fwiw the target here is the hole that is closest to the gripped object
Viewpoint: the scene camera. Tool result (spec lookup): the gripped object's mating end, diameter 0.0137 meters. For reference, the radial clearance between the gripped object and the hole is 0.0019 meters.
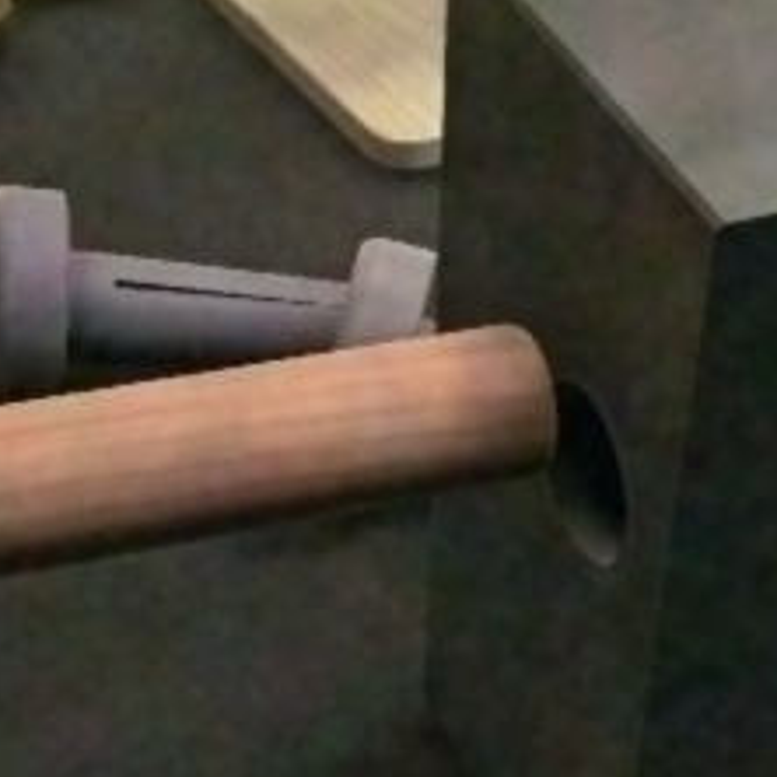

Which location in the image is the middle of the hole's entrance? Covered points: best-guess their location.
(582, 473)

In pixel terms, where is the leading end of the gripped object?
(535, 398)

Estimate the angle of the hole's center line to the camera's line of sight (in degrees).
67°

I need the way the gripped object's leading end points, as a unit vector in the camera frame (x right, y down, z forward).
[0.92, -0.21, 0.33]

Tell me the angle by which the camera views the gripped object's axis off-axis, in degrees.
71°

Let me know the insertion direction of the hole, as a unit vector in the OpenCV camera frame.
[0.89, -0.27, 0.37]

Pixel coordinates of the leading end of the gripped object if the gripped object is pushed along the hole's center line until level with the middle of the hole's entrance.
(586, 386)

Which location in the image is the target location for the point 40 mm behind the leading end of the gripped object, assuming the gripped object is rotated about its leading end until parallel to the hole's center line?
(91, 504)

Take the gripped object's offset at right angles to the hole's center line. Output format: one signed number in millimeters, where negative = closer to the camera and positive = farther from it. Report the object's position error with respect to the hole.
-5.8

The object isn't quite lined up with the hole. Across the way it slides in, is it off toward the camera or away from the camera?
toward

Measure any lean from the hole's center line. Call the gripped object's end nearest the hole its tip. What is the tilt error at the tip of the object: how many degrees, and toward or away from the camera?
3° toward the camera

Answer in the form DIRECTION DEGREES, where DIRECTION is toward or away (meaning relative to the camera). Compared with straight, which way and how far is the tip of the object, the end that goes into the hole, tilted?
toward 3

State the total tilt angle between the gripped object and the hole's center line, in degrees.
4°
